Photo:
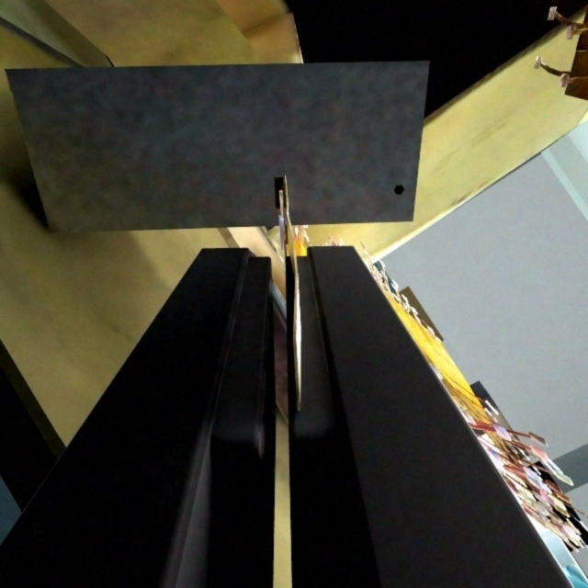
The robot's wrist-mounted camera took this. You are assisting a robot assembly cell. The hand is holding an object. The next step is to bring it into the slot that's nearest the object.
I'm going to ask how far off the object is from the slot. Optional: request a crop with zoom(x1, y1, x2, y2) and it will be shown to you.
zoom(220, 160, 320, 260)
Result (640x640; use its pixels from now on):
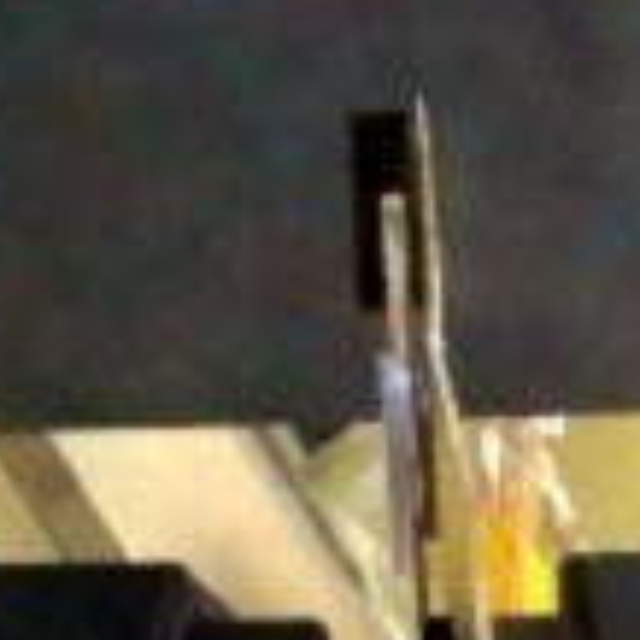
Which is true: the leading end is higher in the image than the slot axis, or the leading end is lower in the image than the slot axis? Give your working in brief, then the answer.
Leading end at (396, 266), slot at (388, 213)
Gap along the axis ≈ 2.7 mm
Pushed straight in, it lands at (395, 253)
Its miss has a component of 39.2 px down in the image
Scale that way ≈ 19.92 px/mm
Offset = 39.2 / 19.92 = 2.0 mm
=> Lower
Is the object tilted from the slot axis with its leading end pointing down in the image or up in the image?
Down
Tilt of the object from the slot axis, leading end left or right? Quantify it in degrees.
0 degrees
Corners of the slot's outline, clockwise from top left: (352, 120), (417, 119), (422, 304), (359, 306)
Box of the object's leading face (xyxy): [381, 193, 410, 338]
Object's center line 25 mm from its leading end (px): (405, 374)
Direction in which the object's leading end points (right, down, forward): [-0.04, -0.37, 0.93]
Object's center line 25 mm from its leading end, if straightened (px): (410, 419)
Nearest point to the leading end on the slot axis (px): (389, 226)
